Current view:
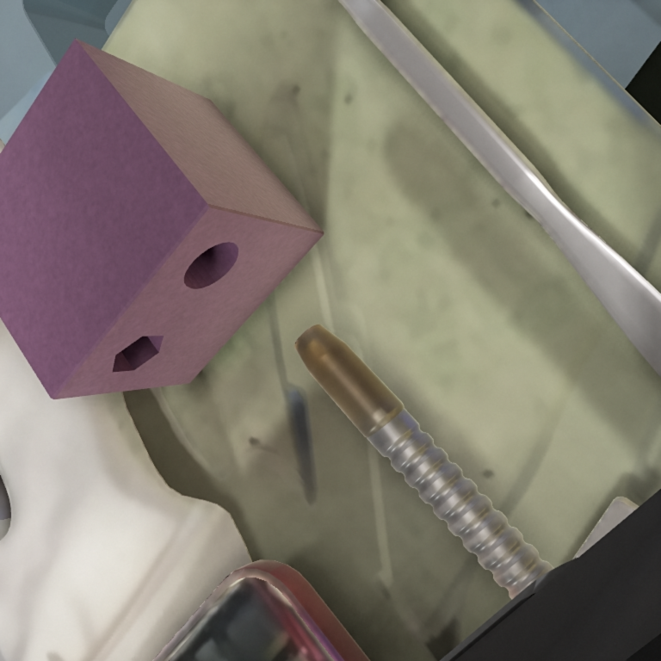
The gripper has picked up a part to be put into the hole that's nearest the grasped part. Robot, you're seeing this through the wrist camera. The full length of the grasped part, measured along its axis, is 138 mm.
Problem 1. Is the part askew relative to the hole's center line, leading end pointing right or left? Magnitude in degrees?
left, 4°
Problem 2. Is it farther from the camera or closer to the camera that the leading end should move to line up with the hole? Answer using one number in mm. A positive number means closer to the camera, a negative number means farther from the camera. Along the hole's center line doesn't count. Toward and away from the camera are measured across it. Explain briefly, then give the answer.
Leading end at (306, 334), hole at (212, 266)
Gap along the axis ≈ 22.3 mm
Pushed straight in, it lands at (232, 242)
Its miss has a component of 6.7 px closer to the camera
Scale that way ≈ 2.63 px/mm
Offset = 6.7 / 2.63 = 2.5 mm
Answer: -2.5
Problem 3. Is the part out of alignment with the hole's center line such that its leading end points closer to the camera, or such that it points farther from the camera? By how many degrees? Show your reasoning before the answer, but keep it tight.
Leading end at (306, 334)
50 mm back along its center line: (520, 571)
If it were straight, that would be at (506, 585)
The difference has a component of 1.0 px farther from the camera
At about 0.79 px/mm, that's 1.0 / 0.79 = 1.3 mm
Its back end leans asin(1.3 / 50) = 1° that way, so its leading end points closer to the camera
Answer: closer, 1°
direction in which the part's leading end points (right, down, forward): [-0.65, -0.71, 0.27]
